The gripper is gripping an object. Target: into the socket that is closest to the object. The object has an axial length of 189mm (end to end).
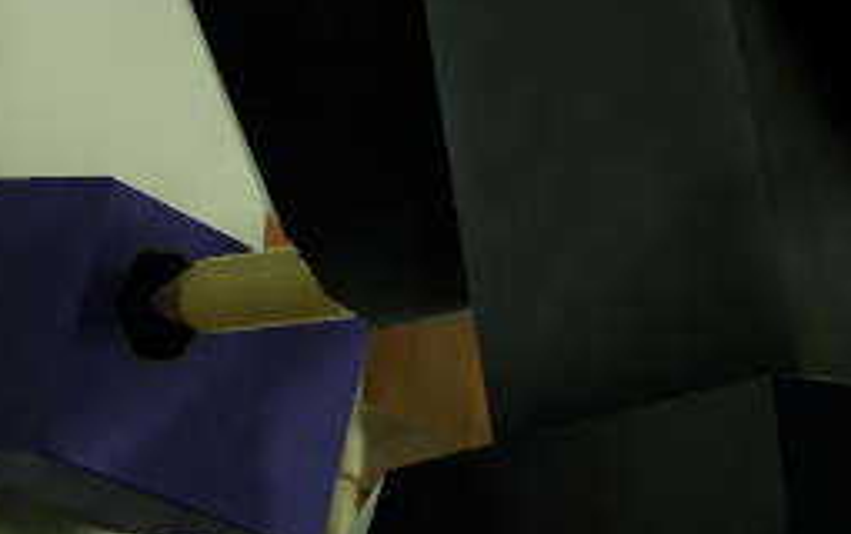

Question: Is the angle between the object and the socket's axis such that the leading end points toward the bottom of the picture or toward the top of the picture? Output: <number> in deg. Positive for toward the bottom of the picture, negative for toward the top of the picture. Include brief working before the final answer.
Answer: Leading end at (147, 304)
20 mm back along its center line: (261, 289)
If it were straight, that would be at (280, 308)
The difference has a component of 18.3 px toward the top of the picture
At about 9.71 px/mm, that's 18.3 / 9.71 = 1.9 mm
Its tail end leans asin(1.9 / 20) = 5° that way, so its leading end points toward the bottom of the picture
Answer: 5

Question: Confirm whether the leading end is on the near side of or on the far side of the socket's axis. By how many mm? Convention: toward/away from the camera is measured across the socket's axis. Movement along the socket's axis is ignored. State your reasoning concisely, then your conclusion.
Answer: Leading end at (147, 304), socket at (160, 305)
Gap along the axis ≈ 0.9 mm
Pushed straight in, it lands at (141, 304)
Its miss has a component of 19.4 px to the near side
Scale that way ≈ 6.64 px/mm
Offset = 19.4 / 6.64 = 2.9 mm
Answer: 2.9 mm to the near side

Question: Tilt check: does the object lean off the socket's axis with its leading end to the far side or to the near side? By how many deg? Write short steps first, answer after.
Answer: Leading end at (147, 304)
20 mm back along its center line: (261, 289)
If it were straight, that would be at (280, 308)
The difference has a component of 17.6 px to the near side
At about 6.7 px/mm, that's 17.6 / 6.7 = 2.6 mm
Its tail end leans asin(2.6 / 20) = 7° that way, so its leading end points to the far side
Answer: 7° to the far side

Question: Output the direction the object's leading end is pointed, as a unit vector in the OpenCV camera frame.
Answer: [-0.65, 0.08, 0.75]

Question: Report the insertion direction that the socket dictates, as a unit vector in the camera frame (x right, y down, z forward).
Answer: [-0.75, -0.01, 0.67]

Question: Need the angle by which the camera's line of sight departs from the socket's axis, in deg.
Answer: 44

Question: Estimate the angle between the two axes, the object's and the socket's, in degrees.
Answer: 9
